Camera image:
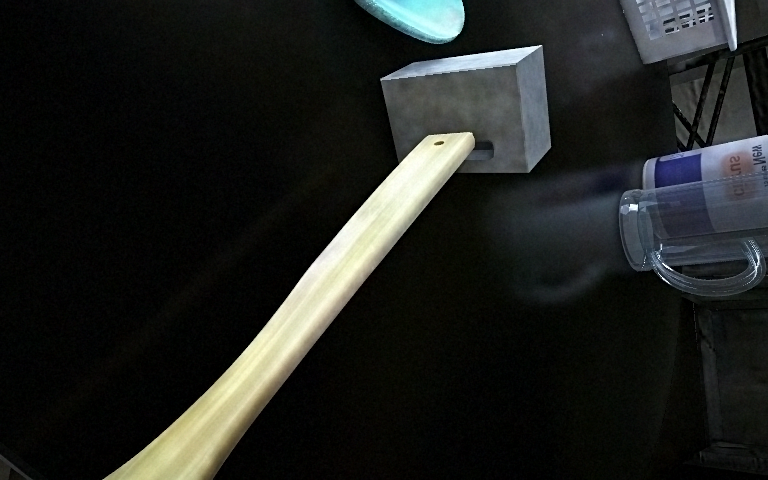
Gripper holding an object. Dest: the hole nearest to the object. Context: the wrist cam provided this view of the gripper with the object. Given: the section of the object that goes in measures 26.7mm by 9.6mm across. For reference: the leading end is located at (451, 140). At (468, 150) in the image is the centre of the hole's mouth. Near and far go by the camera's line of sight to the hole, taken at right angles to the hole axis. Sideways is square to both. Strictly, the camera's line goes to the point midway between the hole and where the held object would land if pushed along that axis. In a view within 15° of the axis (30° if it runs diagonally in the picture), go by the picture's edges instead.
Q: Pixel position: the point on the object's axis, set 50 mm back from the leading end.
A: (408, 191)
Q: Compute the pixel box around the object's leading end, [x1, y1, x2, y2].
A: [427, 131, 475, 149]
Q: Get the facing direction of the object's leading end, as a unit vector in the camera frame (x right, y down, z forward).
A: [0.46, -0.57, 0.68]
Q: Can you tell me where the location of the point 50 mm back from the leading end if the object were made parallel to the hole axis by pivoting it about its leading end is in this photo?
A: (400, 180)
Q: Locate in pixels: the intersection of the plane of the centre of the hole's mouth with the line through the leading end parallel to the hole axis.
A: (459, 133)
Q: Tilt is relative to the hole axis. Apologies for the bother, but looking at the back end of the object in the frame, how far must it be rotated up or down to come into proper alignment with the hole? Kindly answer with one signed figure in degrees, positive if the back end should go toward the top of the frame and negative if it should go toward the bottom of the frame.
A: +7°
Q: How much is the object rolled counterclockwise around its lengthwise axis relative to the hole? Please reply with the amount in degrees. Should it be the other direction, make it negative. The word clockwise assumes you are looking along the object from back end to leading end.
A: +1
